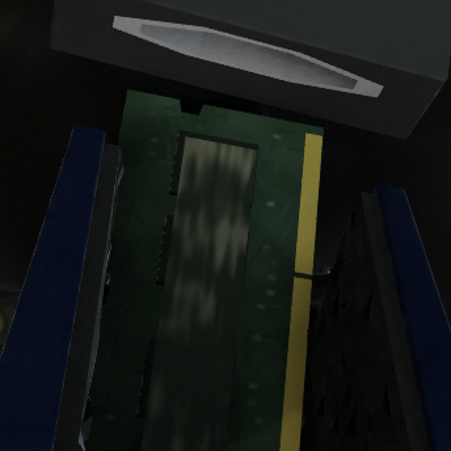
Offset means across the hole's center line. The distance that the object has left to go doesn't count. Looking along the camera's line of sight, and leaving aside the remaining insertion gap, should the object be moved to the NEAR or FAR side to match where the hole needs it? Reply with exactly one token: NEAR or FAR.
NEAR

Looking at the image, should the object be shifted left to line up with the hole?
No

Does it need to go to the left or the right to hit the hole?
right

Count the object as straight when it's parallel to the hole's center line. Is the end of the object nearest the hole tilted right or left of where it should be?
left

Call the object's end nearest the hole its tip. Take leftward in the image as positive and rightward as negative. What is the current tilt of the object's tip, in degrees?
4°

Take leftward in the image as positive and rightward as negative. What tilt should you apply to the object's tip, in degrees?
-4°
